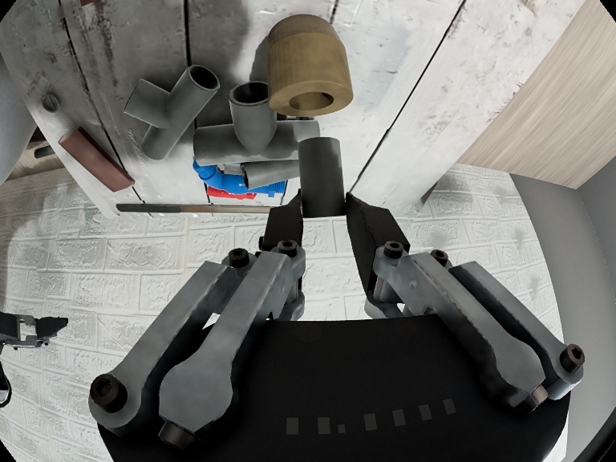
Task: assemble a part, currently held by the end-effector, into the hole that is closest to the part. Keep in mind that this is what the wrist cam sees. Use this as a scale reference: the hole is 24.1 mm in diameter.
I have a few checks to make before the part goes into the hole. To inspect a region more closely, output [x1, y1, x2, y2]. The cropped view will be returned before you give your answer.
[240, 80, 420, 260]
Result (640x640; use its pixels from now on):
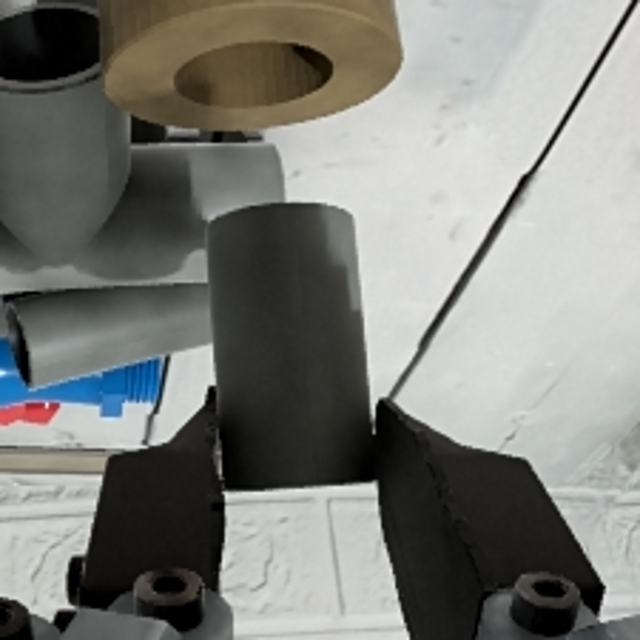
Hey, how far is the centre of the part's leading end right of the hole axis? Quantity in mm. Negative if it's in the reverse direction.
1.6
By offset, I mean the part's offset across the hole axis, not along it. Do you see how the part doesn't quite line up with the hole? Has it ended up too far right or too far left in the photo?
It's ended up too far right.
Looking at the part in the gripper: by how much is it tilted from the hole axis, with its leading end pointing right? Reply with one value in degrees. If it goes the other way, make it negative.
1
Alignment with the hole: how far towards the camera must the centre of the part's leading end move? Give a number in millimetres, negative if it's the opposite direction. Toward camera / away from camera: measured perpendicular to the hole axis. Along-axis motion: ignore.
-0.8
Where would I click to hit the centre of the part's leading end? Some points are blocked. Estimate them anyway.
(279, 223)
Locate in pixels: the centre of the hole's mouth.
(253, 77)
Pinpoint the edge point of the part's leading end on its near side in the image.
(277, 201)
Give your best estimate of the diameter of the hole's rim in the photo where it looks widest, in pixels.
161
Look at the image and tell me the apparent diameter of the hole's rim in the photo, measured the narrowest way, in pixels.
65
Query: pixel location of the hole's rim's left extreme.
(173, 85)
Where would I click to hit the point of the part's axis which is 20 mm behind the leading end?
(290, 360)
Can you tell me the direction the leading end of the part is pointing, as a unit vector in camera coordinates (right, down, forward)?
[-0.07, -1.00, -0.06]
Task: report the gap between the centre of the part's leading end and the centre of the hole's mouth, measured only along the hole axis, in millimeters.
24.0
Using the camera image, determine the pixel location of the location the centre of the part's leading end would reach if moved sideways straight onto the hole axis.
(268, 226)
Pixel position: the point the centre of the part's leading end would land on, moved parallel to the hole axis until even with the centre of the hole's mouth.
(263, 73)
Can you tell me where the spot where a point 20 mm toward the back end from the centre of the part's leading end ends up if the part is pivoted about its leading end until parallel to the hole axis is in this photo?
(292, 360)
